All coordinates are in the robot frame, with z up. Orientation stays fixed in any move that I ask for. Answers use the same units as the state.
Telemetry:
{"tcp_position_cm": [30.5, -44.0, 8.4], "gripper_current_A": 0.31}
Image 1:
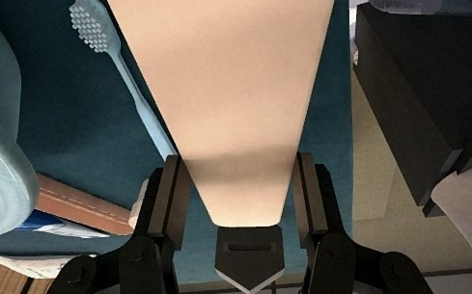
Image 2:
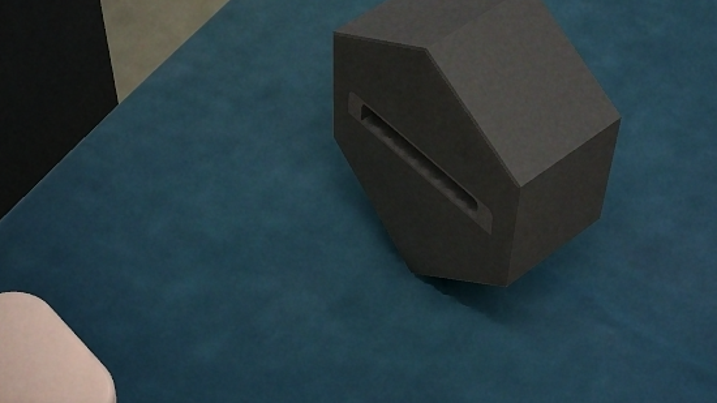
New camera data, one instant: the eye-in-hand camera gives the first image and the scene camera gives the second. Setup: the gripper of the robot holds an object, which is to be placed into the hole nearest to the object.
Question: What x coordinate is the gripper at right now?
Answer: 30.5
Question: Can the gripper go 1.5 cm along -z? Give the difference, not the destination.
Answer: [0.0, 0.0, -1.5]
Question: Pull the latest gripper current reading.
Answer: 0.31 A
